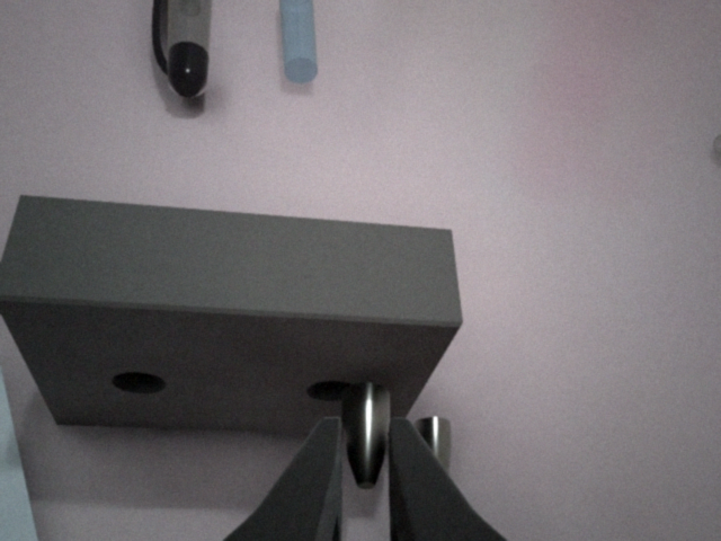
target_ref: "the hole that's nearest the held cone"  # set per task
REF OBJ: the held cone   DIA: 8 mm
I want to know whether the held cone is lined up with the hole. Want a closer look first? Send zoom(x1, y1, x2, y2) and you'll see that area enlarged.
zoom(280, 320, 480, 520)
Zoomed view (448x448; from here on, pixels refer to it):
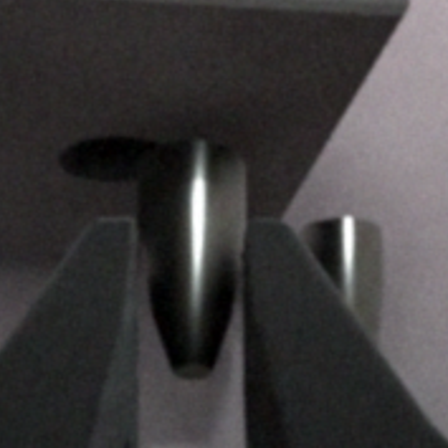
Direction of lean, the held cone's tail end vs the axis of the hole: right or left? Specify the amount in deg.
left, 1.4 degrees
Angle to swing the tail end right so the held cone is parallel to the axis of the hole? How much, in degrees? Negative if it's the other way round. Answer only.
1.4
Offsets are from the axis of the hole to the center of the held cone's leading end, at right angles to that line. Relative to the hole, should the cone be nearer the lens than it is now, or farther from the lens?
Farther
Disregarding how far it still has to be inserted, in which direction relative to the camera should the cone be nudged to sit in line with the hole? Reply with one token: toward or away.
away
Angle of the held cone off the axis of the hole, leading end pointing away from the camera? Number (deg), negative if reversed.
4.9
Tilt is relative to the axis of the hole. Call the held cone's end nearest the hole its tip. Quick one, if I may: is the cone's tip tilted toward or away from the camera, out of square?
Away
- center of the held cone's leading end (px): [190, 162]
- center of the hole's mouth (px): [115, 160]
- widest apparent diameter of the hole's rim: 113 px
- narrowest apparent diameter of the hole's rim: 45 px
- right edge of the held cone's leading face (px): [244, 162]
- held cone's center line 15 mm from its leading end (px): [192, 358]
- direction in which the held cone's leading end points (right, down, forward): [-0.01, -0.79, 0.61]
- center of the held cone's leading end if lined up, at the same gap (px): [115, 184]
